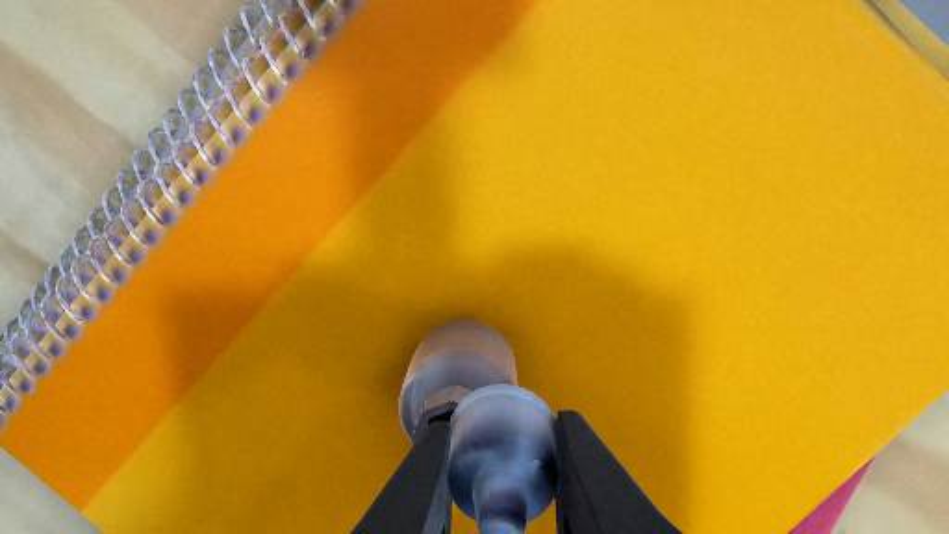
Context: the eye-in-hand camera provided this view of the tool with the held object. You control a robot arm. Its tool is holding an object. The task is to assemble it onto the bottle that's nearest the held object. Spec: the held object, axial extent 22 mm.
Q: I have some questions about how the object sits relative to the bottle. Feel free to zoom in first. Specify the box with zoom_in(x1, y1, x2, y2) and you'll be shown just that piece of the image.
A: zoom_in(320, 194, 660, 534)
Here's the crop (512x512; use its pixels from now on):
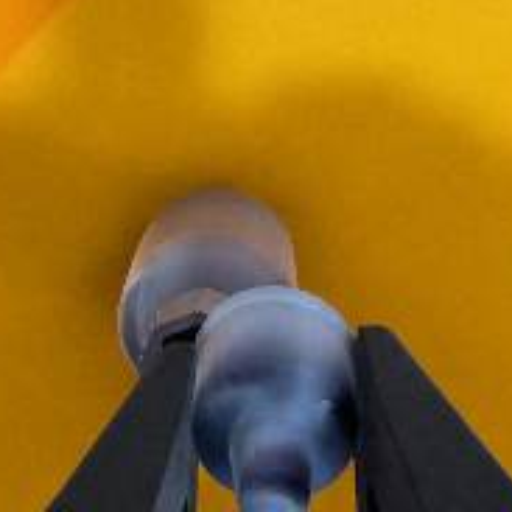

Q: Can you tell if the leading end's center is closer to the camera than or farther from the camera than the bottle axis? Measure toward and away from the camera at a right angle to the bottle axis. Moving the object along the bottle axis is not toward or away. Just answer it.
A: Closer

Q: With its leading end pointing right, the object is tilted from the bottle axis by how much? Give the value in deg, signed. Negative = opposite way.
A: -1

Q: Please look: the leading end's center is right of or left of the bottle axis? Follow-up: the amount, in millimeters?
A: Right, 7.9 mm

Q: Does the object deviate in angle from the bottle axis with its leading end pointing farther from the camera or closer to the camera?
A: Closer

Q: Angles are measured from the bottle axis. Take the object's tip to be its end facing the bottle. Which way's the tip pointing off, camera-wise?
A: Toward the camera.
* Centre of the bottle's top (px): [197, 369]
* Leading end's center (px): [277, 357]
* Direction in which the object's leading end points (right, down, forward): [0.05, -0.35, 0.93]
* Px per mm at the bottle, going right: 9.5
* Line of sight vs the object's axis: 33 degrees
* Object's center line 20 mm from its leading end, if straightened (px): [274, 447]
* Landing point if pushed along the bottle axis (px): [277, 346]
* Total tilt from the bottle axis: 12 degrees
